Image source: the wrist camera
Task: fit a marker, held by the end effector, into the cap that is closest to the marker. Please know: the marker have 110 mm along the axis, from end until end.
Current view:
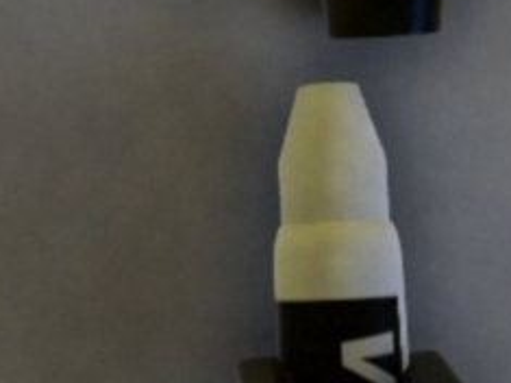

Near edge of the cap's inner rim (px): [385, 34]
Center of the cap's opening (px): [383, 32]
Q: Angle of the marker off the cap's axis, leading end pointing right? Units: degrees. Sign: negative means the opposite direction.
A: -1.1
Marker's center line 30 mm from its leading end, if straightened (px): [335, 301]
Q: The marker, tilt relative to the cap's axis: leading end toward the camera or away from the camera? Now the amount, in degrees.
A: Away, 12.1°
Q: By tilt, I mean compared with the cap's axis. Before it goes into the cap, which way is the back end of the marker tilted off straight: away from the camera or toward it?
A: The back end is tilted 12.1° toward the camera.
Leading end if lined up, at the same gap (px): [385, 82]
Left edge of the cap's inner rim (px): [329, 35]
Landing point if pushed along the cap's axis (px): [325, 36]
